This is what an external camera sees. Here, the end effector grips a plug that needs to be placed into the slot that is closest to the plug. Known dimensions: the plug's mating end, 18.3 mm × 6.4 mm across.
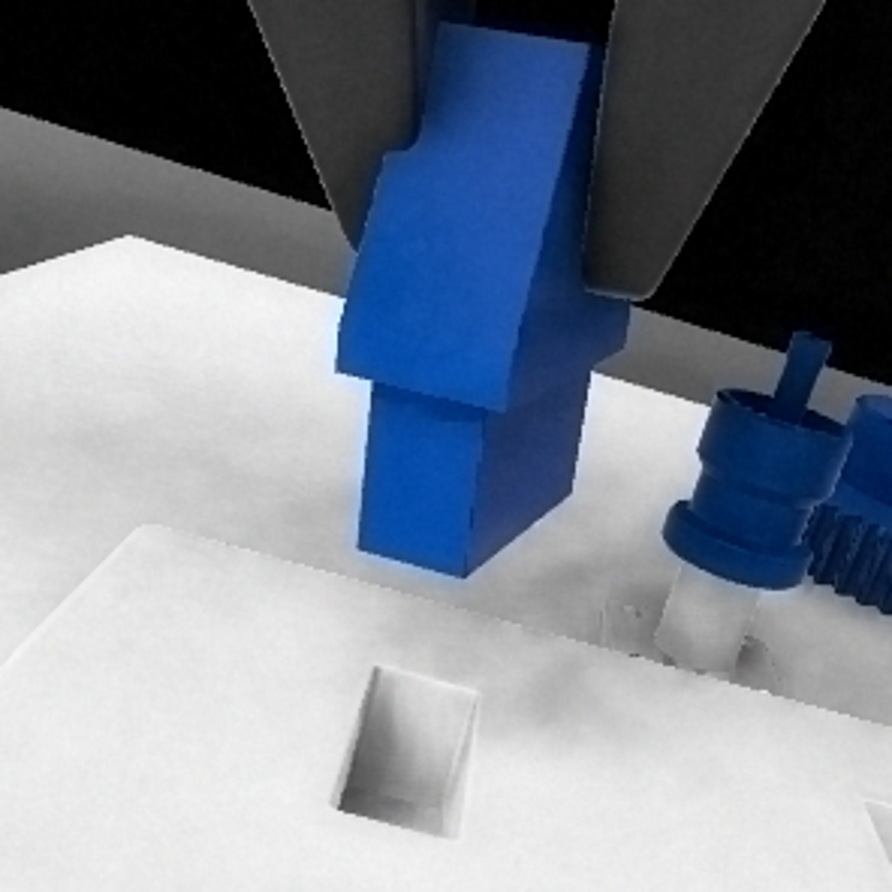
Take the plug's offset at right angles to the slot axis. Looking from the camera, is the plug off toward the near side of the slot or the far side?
Far side
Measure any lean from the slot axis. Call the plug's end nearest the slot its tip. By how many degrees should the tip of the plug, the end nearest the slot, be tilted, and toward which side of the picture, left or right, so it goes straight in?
8° to the left
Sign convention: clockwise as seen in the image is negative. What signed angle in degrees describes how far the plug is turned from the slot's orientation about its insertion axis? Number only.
-18
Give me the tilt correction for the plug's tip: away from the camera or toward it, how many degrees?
Toward the camera, 2°
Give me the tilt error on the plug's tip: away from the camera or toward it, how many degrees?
Away from the camera, 2°
